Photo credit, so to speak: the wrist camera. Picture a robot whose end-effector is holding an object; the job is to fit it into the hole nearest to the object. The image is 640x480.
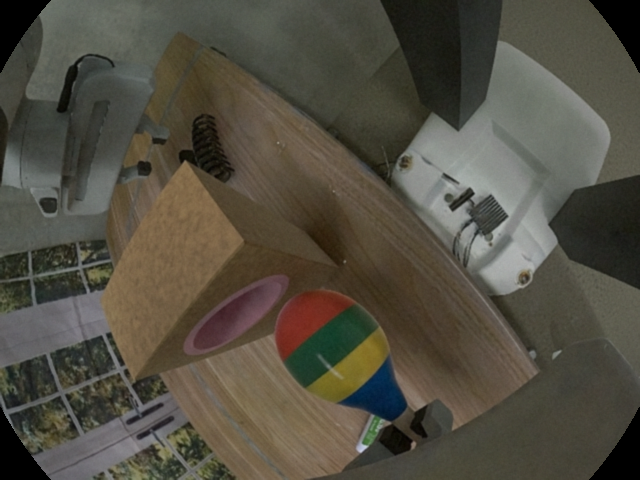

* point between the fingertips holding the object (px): x=416, y=420

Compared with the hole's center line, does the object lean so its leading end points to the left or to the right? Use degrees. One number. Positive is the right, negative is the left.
0
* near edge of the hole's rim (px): x=222, y=307
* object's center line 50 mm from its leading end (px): x=348, y=363
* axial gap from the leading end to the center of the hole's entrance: 8.6 mm
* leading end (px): x=291, y=300
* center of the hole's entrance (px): x=239, y=318

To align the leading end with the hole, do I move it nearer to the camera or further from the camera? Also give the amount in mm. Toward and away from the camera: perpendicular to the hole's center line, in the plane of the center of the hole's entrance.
nearer, 8.7 mm

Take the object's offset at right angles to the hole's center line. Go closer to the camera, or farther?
Closer.
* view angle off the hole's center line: 74°
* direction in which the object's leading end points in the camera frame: [-0.66, -0.65, 0.37]
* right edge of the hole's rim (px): x=281, y=285
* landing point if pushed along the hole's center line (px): x=282, y=290
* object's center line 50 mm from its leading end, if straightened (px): x=347, y=363
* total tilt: 4°
